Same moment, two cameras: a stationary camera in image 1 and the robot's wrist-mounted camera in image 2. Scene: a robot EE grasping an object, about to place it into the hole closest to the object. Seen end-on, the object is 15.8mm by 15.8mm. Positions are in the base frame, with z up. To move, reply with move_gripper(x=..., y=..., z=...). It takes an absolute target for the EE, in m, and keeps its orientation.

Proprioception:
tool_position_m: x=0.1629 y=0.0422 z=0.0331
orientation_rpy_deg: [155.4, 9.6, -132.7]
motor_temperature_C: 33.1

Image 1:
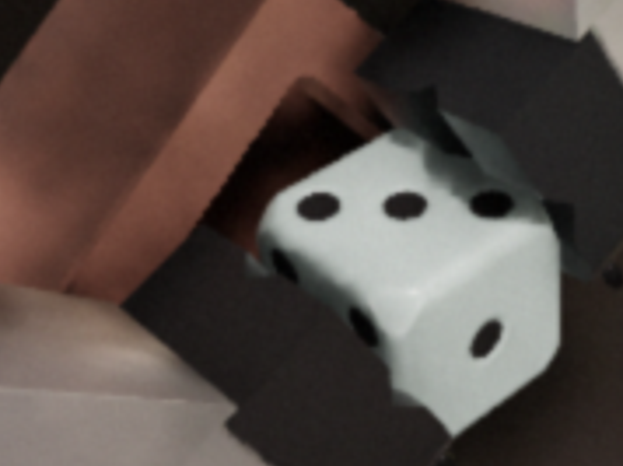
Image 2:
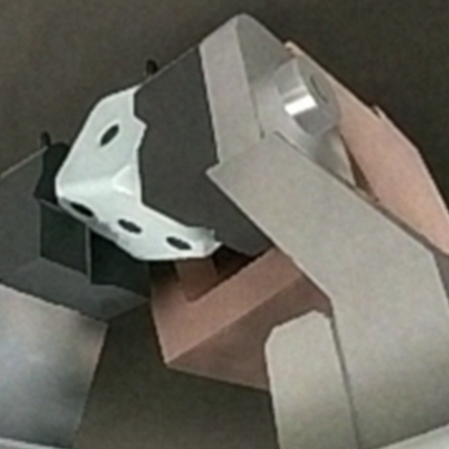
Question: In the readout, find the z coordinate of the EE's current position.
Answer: 0.0331
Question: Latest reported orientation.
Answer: [155.4, 9.6, -132.7]
